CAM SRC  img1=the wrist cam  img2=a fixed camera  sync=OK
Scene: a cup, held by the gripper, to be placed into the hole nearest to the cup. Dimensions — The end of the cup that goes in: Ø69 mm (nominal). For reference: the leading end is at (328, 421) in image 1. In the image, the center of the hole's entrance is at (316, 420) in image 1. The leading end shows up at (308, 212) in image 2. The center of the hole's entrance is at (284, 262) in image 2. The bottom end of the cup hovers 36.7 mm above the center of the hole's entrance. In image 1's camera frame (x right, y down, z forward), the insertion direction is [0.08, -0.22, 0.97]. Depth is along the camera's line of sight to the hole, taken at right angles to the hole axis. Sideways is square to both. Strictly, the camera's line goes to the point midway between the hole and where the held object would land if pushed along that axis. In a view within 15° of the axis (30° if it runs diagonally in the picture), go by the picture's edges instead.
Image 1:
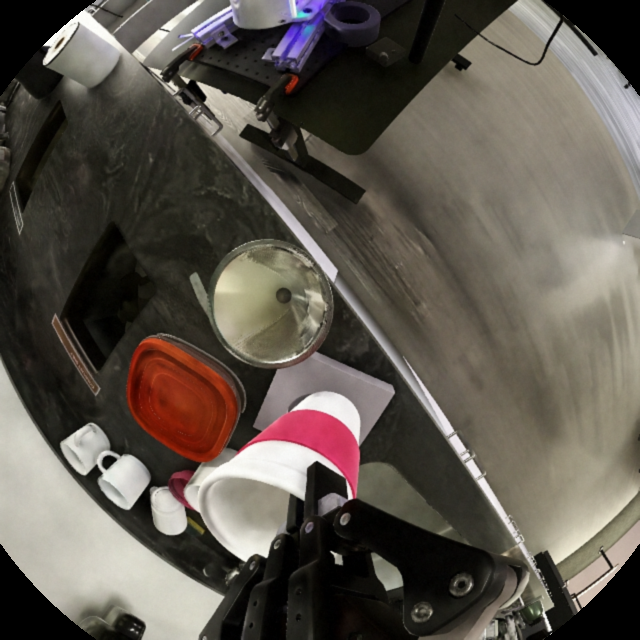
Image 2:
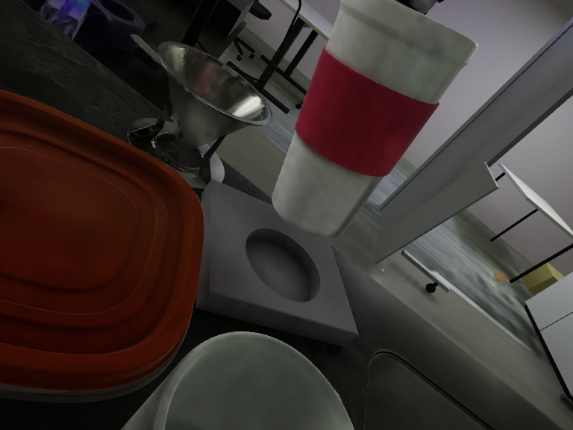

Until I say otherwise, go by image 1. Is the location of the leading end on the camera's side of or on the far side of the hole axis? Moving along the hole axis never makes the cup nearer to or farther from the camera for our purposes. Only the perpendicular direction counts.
camera's side
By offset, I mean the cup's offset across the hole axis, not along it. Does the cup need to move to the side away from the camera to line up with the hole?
Yes
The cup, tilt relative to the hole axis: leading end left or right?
right
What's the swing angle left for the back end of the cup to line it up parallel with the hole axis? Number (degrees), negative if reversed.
-10
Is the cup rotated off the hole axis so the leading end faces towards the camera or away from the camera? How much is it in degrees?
away, 8 degrees
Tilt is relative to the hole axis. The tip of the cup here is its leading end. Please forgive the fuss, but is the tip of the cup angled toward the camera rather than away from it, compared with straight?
No
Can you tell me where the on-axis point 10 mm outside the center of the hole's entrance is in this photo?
(315, 424)
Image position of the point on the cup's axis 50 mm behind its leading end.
(315, 444)
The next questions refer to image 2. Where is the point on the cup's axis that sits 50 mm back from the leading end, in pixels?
(335, 162)
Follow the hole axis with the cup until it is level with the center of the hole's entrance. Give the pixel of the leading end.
(283, 239)
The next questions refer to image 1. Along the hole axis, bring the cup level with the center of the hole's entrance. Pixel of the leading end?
(329, 403)
